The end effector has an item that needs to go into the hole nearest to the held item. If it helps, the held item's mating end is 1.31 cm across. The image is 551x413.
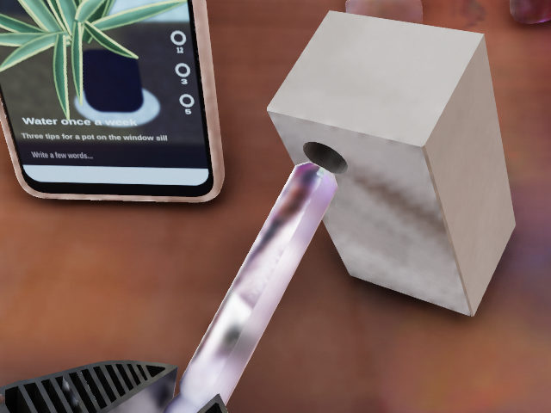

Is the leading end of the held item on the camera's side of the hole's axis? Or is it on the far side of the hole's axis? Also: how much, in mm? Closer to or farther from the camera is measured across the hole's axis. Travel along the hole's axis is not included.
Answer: camera's side, 1.7 mm
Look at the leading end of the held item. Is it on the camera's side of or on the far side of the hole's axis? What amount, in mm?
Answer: camera's side, 1.7 mm
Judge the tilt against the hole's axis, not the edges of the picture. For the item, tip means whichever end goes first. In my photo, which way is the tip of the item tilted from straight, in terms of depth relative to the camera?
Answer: Toward the camera
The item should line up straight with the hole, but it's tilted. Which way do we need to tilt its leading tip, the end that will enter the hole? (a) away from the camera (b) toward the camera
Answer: a
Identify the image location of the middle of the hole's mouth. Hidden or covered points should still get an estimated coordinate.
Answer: [325, 157]
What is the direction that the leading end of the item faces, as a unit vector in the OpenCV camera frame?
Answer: [0.47, -0.88, 0.03]
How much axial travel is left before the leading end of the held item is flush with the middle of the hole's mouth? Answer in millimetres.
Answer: 4.3 mm
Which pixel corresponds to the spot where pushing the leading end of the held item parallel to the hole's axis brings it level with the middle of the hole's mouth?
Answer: [328, 156]
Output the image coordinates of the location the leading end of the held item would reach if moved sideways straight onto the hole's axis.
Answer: [318, 170]
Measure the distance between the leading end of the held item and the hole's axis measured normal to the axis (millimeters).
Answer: 1.8 mm
